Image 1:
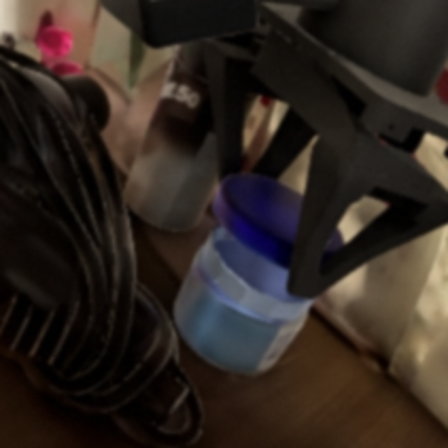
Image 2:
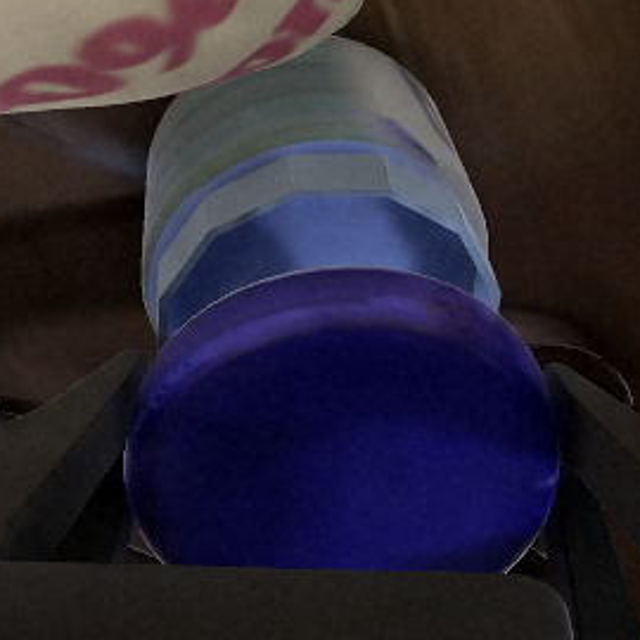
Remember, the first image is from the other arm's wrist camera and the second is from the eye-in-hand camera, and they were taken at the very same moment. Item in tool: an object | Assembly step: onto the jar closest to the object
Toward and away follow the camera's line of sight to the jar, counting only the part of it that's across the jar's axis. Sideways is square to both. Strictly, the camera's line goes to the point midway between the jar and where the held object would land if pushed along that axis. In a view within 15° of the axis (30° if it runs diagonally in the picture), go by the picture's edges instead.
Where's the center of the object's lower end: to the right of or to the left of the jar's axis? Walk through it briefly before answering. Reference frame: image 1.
Leading end at (274, 235), jar at (265, 260)
Gap along the axis ≈ 16.3 mm
Pushed straight on, it lands at (260, 261)
Its miss has a component of 4.8 px to the left
Scale that way ≈ 2.31 px/mm
Offset = 4.8 / 2.31 = 2.1 mm
Answer: left
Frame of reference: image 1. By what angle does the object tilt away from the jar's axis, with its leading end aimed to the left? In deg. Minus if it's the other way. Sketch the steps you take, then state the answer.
Leading end at (274, 235)
10 mm back along its center line: (283, 217)
If it were straight, that would be at (284, 218)
The difference has a component of 1.7 px to the left
At about 2.42 px/mm, that's 1.7 / 2.42 = 0.7 mm
Its rear end leans asin(0.7 / 10) = 4° that way, so its leading end points to the right
Answer: -4
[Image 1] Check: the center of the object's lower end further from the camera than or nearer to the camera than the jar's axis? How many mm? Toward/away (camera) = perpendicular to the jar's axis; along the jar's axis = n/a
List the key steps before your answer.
Image 1: leading end at (274, 235), jar at (265, 260)
Image 2: leading end at (346, 423), jar at (330, 333)
Let g be the gap along the axis, d the offset away from image 1's camera, and s the offset to the right in image 1
s ≈ -2.1 mm
In image 1 it looks 12.1 mm out along the axis: 0.84 g + 0.54 d = 12.1
In image 2 it looks 13.0 mm out along the axis: 0.63 g - 0.64 d - 0.44 s = 13.0
Solving: g = 16.3 mm, d = -2.9 mm
Answer: nearer, 2.9 mm
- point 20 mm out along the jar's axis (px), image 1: (283, 229)
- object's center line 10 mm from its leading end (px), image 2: (347, 473)
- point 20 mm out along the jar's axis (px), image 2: (346, 423)
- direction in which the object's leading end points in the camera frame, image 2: [-0.04, -0.44, 0.89]
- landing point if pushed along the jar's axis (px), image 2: (333, 351)
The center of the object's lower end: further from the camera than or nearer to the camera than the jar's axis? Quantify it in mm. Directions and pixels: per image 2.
further, 3.6 mm
